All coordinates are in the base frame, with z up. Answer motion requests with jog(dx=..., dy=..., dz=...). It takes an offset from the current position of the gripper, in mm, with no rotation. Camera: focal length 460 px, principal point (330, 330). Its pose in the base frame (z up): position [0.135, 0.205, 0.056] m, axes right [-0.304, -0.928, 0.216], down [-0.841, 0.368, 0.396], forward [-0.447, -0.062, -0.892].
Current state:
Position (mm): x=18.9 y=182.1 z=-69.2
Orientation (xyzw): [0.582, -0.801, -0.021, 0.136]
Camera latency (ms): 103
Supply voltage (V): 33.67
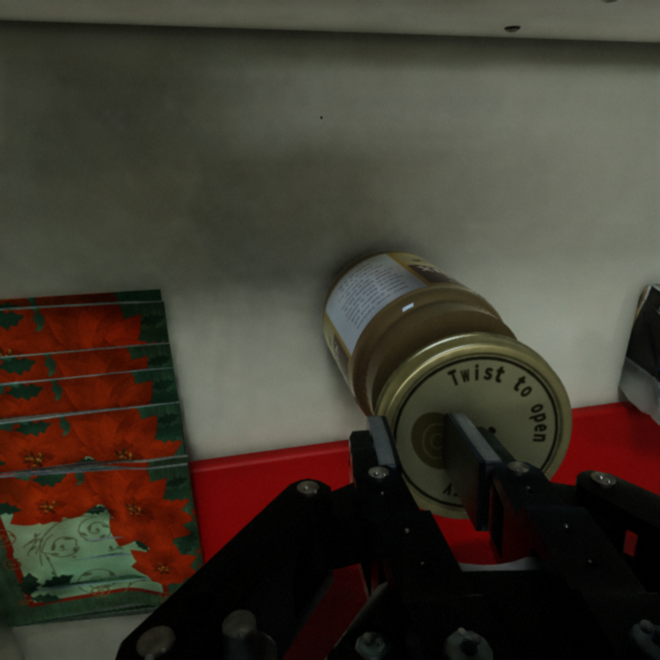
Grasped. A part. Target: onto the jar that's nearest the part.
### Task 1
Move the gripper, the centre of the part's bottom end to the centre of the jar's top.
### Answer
jog(dx=6.1, dy=-2.2, dz=-18.0)
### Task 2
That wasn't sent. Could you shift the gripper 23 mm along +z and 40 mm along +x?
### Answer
jog(dx=40.0, dy=0.0, dz=23.0)
